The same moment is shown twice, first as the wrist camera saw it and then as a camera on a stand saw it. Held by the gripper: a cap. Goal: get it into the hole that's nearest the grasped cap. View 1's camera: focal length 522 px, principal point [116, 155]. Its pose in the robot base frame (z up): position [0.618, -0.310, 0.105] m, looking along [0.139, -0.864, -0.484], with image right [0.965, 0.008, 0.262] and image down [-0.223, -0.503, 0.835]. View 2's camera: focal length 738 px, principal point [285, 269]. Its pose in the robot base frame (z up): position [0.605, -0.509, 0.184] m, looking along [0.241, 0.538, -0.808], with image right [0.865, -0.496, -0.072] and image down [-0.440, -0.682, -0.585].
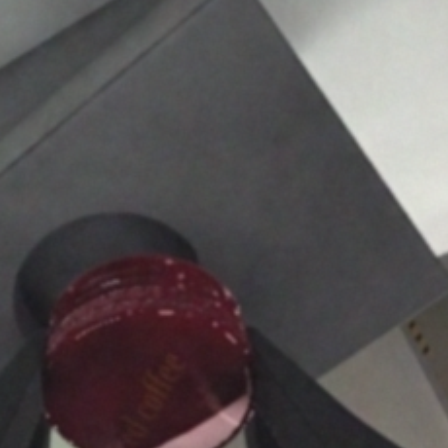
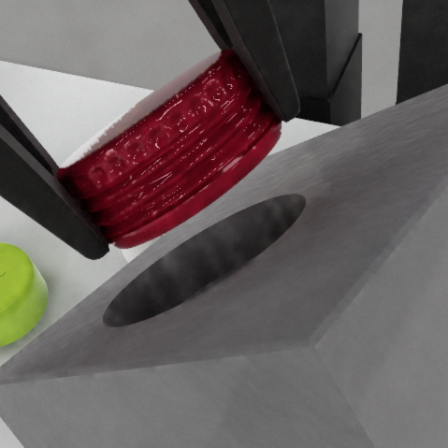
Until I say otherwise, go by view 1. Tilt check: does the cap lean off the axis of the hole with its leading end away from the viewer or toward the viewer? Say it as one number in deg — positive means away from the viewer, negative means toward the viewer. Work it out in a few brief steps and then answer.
Leading end at [144, 330]
10 mm back along its center line: [147, 368]
If it were straight, that would be at [151, 365]
The difference has a component of 2.1 px away from the viewer
At about 4.38 px/mm, that's 2.1 / 4.38 = 0.5 mm
Its rear end leans asin(0.5 / 10) = 3° that way, so its leading end points toward the viewer
Answer: -3
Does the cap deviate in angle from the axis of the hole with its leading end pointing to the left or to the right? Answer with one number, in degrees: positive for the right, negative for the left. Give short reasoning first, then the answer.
Leading end at [144, 330]
10 mm back along its center line: [147, 368]
If it were straight, that would be at [151, 365]
The difference has a component of 4.8 px to the left
At about 5.45 px/mm, that's 4.8 / 5.45 = 0.9 mm
Its rear end leans asin(0.9 / 10) = 5° that way, so its leading end points to the right
Answer: 5
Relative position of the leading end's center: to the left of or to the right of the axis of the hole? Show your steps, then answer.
Leading end at [144, 330], hole at [111, 300]
Gap along the axis ≈ 11.4 mm
Pushed straight in, it lands at [138, 297]
Its miss has a component of 27.2 px to the right
Scale that way ≈ 4.51 px/mm
Offset = 27.2 / 4.51 = 6.0 mm
Answer: right
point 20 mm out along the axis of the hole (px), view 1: [118, 364]
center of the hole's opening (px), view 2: [203, 256]
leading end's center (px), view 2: [198, 186]
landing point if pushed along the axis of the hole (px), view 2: [230, 238]
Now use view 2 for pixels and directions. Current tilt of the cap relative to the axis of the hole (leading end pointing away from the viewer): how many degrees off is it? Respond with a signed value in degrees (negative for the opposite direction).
3
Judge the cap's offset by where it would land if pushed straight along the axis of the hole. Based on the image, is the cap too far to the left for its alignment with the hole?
No
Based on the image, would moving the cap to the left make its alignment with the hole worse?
No
